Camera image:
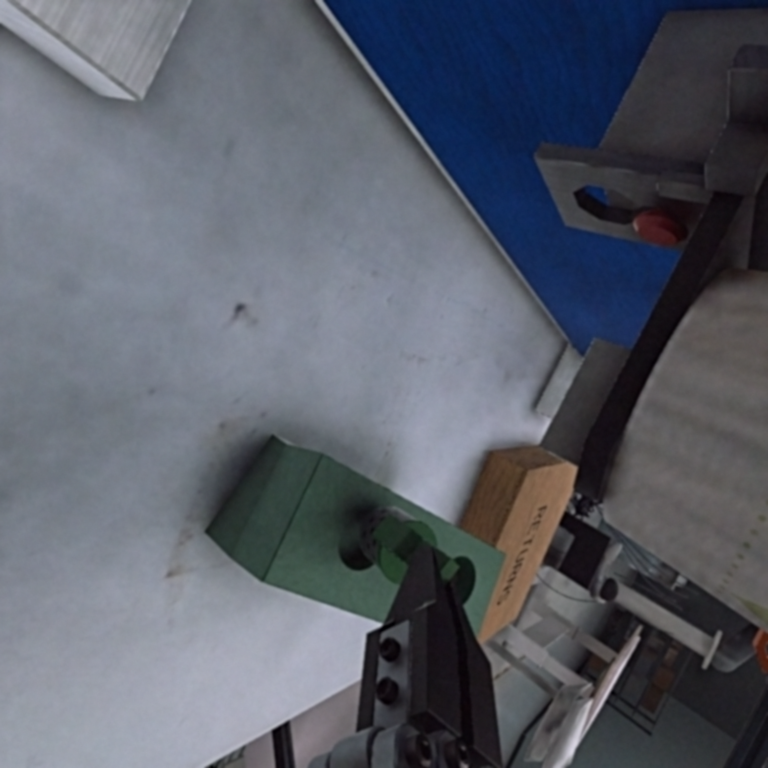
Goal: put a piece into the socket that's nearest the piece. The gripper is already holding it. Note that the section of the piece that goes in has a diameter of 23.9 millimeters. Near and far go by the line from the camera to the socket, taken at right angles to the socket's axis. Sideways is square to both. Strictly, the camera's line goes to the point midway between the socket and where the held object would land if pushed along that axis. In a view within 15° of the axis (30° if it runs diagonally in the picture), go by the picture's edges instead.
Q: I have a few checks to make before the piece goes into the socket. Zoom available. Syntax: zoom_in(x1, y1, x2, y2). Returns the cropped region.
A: zoom_in(240, 370, 550, 680)
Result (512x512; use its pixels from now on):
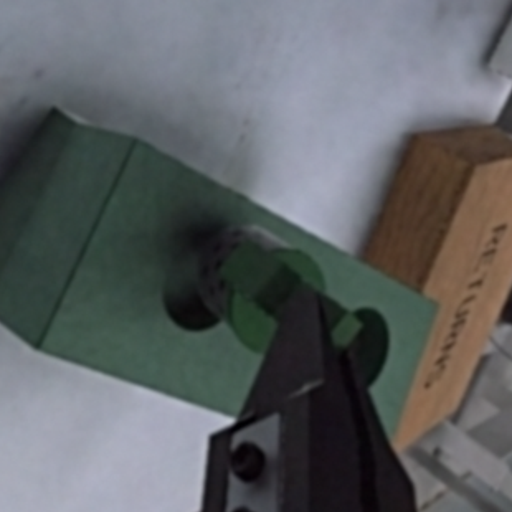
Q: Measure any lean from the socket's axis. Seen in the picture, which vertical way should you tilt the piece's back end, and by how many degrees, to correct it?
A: Up, 8°
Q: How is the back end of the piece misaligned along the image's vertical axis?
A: Tilted down
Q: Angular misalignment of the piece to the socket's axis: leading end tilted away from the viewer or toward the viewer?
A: away
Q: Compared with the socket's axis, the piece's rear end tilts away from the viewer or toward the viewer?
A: toward
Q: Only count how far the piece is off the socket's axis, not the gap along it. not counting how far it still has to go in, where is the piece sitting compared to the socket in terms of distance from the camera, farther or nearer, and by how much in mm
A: farther, 4.3 mm
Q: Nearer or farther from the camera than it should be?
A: farther
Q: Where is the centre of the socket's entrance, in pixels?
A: (204, 280)
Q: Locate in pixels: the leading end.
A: (232, 264)
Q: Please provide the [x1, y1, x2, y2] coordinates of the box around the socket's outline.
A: [162, 229, 244, 332]
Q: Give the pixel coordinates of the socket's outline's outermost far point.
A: (240, 295)
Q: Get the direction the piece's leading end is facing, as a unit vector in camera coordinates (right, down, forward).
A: [-0.41, -0.06, 0.91]
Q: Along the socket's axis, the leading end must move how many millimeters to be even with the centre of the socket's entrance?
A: 2.7 mm
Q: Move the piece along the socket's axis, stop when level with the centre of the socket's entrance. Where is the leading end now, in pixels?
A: (225, 262)
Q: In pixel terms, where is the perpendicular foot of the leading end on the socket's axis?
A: (211, 283)
